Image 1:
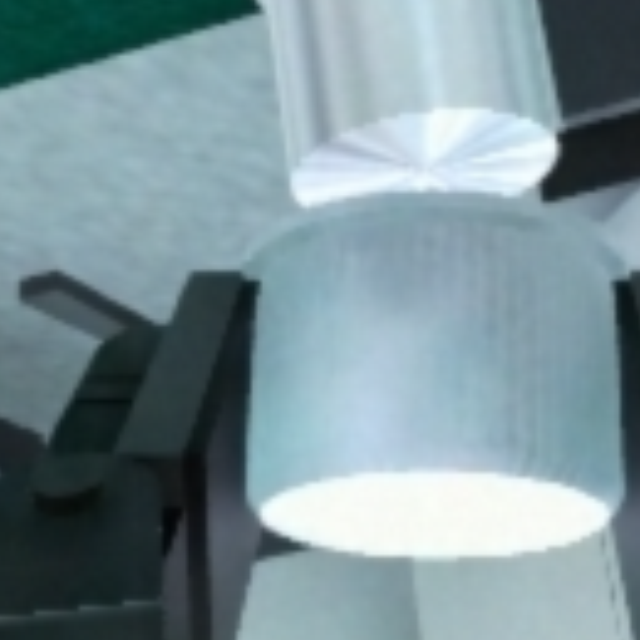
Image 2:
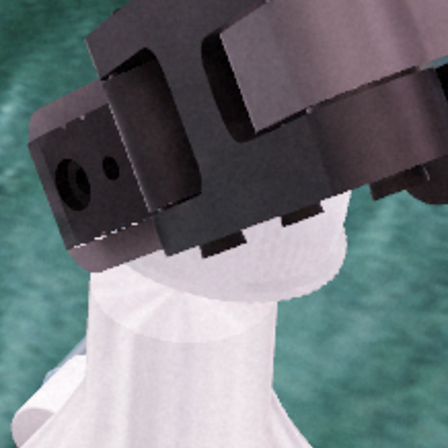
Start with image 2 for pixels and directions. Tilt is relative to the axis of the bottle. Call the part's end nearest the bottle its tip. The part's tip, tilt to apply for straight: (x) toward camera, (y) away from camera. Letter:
y

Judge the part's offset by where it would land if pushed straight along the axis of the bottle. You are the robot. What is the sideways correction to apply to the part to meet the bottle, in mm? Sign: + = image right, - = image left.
-4 mm

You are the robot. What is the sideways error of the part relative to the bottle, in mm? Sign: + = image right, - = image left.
+4 mm

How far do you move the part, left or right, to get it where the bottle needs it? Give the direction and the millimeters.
4 mm left

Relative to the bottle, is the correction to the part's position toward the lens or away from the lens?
Away from the lens

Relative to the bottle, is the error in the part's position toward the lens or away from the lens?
Toward the lens

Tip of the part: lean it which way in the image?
Right

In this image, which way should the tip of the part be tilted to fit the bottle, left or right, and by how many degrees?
Right, 7.4 degrees
